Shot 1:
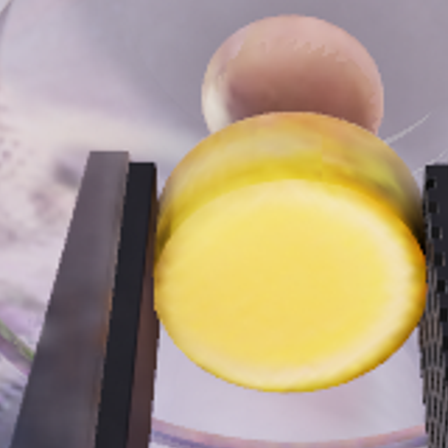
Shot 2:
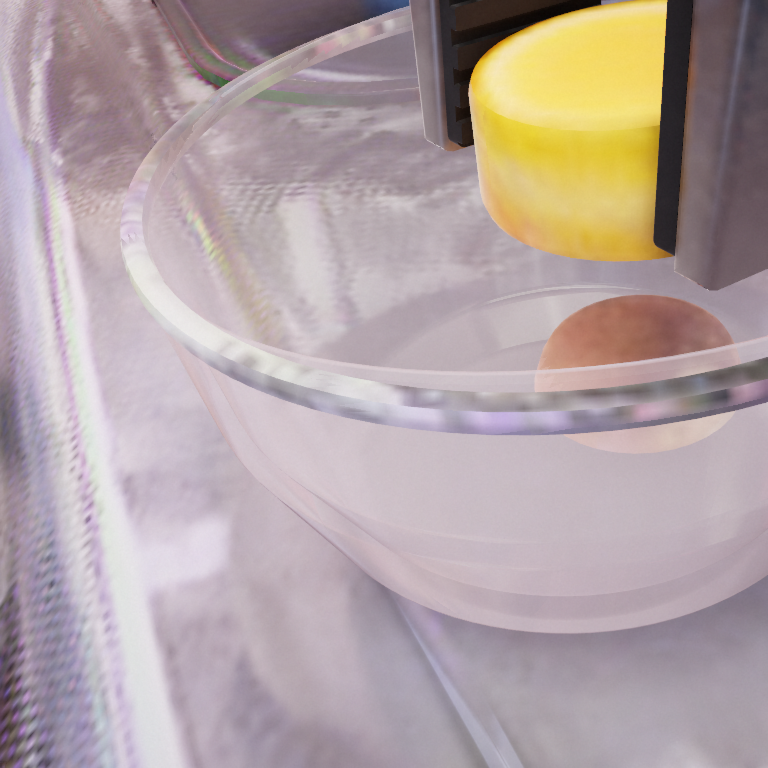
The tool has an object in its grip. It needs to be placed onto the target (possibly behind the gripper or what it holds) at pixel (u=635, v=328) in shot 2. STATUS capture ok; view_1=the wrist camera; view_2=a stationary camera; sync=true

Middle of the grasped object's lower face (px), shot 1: (291, 220)
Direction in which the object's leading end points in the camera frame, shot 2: [0.19, 0.76, 0.63]
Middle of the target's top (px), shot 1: (294, 131)
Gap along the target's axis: 19.4 mm
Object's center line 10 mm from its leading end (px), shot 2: (628, 96)
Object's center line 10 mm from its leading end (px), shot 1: (289, 269)
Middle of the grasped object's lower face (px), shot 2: (633, 183)
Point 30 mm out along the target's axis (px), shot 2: (635, 87)
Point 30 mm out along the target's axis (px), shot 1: (289, 278)
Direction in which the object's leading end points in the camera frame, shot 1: [-0.06, -0.58, 0.81]
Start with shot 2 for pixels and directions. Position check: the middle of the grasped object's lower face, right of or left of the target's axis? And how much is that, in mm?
0.2 mm left
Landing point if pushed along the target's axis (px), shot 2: (633, 329)
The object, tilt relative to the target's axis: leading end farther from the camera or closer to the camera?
Farther
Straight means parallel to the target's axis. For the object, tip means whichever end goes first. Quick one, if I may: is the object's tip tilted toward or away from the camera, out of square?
Away
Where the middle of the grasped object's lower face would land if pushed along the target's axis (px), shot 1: (294, 129)
